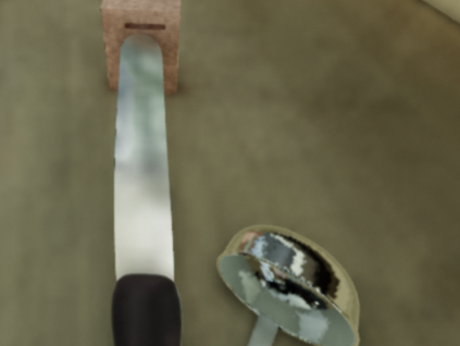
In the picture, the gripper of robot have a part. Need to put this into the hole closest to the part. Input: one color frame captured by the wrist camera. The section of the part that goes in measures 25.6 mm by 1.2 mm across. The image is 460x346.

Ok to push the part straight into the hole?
Not yet. Tilt the part's rear end 7 deg left and 6 deg to the near side, pivoting on its leading end. Turn it 13 deg counterclockwise, as seen from its rear end. Shift the part 4.9 mm to the near side. Then slide it straight in.
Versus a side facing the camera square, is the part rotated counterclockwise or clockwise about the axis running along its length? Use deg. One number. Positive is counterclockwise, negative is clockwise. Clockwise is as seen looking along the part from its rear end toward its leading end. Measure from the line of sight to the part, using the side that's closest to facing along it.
-11
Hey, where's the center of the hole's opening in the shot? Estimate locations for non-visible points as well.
x=144, y=26
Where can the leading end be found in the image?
x=141, y=34
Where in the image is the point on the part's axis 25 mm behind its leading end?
x=141, y=60
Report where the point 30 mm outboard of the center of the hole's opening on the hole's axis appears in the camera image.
x=140, y=52
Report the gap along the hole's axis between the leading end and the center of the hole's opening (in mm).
3.2 mm
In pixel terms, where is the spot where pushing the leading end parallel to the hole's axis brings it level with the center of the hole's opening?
x=142, y=32
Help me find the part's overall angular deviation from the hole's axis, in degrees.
10 deg
